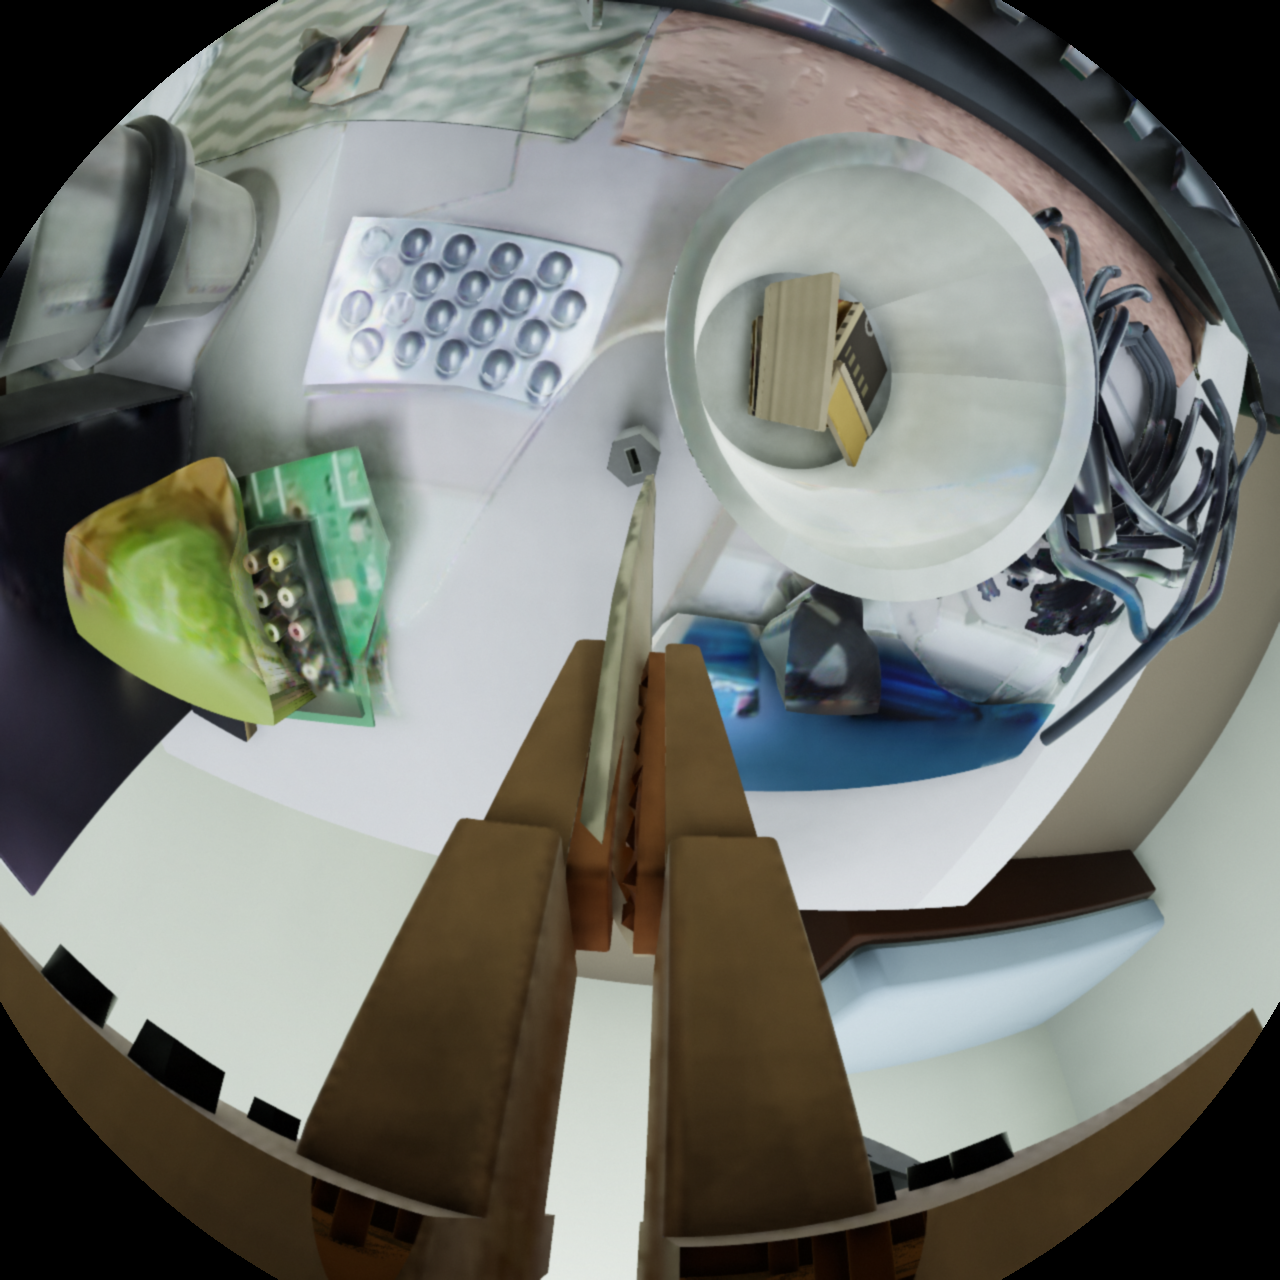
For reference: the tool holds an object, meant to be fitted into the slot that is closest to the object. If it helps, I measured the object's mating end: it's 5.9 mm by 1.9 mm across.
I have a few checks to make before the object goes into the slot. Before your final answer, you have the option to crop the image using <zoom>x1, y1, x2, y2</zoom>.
<zoom>610, 420, 710, 520</zoom>
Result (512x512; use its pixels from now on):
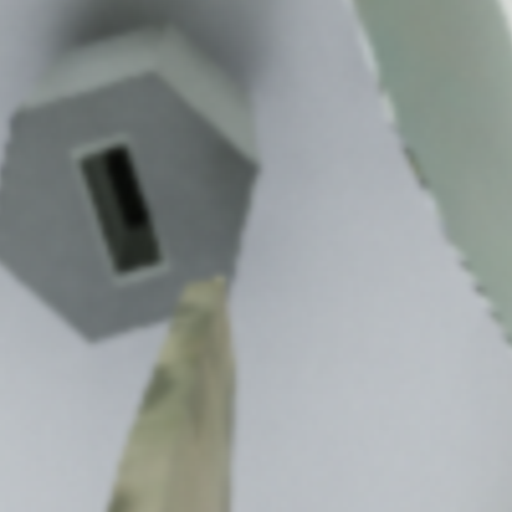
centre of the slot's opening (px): (120, 210)
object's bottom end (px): (206, 291)
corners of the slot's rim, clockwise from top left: (77, 158), (125, 143), (163, 261), (116, 276)
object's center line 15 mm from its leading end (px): (197, 391)
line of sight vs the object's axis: 18°
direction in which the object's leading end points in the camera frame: [0.05, -0.59, 0.81]
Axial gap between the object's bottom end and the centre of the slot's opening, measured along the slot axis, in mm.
Unclear when looking along the axis: probably 0 to 12 mm. A look from the side would help.
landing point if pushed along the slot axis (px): (207, 266)
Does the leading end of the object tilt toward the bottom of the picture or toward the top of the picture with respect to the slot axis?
up
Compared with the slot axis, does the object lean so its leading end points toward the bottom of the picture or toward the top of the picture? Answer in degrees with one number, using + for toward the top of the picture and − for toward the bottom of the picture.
7
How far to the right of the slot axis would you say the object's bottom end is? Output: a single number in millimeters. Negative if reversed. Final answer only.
4.5
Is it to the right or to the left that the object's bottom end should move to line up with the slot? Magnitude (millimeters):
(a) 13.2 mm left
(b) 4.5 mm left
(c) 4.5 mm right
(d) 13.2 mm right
b
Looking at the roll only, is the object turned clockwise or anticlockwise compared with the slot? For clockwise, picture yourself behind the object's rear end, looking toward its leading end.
clockwise
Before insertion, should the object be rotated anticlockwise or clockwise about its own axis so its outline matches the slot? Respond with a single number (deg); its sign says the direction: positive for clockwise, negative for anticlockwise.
-5
